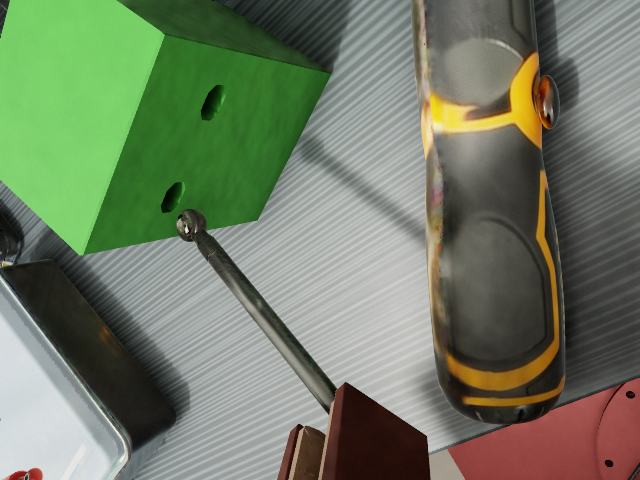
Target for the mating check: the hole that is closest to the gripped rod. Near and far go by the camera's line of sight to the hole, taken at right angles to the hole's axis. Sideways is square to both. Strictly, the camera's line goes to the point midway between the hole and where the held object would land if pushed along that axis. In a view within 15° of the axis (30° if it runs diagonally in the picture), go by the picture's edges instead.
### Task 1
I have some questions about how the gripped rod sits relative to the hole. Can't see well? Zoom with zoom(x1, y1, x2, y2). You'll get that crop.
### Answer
zoom(120, 130, 320, 330)
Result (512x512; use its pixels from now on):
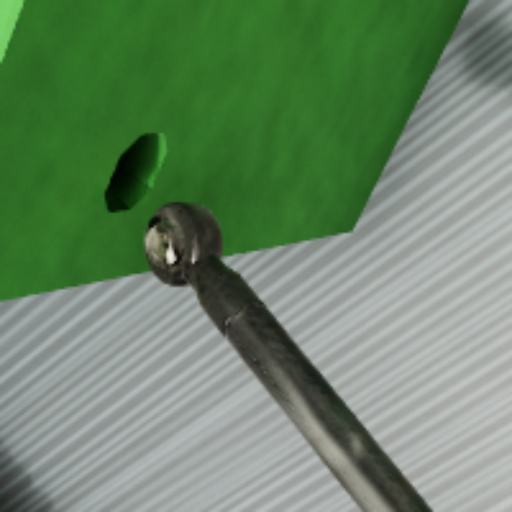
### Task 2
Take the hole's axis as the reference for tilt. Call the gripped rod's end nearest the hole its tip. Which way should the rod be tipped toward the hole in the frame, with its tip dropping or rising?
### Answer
dropping
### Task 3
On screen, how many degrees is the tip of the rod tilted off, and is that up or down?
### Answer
9.6°, up
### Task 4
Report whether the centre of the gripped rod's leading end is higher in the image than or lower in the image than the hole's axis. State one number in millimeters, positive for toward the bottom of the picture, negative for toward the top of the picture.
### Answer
2.0
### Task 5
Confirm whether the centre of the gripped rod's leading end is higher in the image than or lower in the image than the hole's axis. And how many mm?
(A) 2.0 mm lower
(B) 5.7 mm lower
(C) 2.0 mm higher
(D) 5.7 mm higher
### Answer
A
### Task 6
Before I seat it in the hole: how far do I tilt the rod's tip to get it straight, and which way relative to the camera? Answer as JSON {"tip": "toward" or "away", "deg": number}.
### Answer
{"tip": "toward", "deg": 4.5}
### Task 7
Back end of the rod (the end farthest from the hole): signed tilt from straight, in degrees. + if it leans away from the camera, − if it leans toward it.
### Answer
-4.5°
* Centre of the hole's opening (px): x=136, y=172
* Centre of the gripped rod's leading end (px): x=160, y=216
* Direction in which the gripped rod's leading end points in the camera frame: [-0.62, -0.67, 0.41]
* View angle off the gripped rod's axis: 55.4°
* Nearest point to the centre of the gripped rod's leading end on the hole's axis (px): x=172, y=203
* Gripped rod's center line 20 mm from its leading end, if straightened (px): x=284, y=320
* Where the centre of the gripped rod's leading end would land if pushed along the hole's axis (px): x=124, y=186
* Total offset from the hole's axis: 2.0 mm
